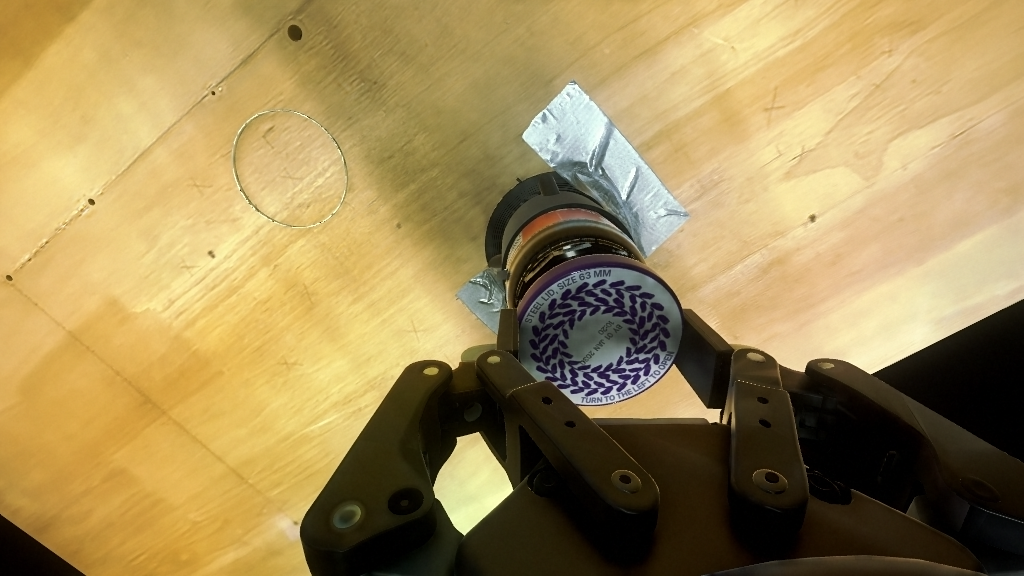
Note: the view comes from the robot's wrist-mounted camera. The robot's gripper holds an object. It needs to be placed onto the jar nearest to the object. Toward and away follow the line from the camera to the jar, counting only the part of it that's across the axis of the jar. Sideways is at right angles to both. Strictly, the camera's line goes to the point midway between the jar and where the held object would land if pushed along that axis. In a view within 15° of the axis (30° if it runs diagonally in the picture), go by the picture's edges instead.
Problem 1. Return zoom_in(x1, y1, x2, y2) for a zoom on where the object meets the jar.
zoom_in(450, 180, 710, 440)
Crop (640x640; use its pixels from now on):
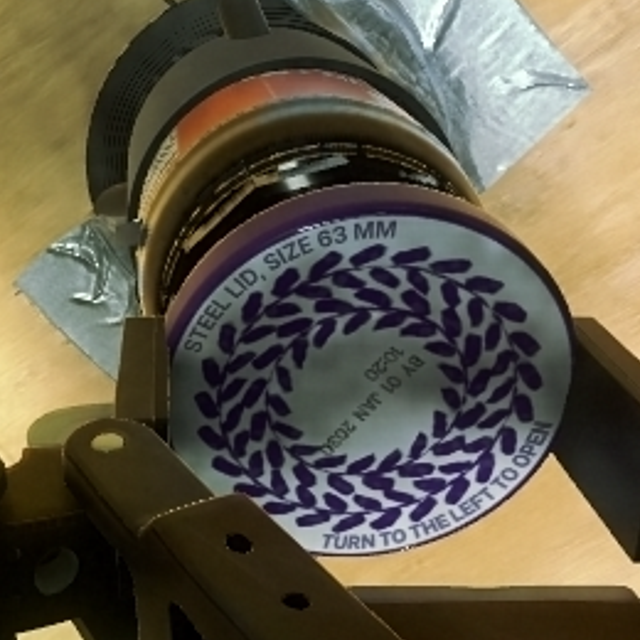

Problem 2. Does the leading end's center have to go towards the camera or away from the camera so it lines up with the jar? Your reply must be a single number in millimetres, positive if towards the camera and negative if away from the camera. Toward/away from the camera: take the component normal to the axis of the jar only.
3.5

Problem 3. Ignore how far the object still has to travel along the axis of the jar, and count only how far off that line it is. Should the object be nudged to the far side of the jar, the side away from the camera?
No

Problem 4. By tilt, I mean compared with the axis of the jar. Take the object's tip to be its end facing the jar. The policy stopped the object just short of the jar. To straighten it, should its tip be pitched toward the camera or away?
Its tip should be pitched away from the camera.

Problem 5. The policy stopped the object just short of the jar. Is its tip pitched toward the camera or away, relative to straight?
Its tip is pitched toward the camera.
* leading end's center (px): (355, 365)
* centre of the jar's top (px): (339, 336)
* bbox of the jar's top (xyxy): [164, 164, 516, 488]
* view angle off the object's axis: 35°
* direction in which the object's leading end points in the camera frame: [-0.01, -0.45, 0.89]
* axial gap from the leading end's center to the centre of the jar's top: 5.4 mm
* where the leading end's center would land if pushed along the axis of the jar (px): (349, 352)
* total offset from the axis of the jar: 3.5 mm
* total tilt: 8°
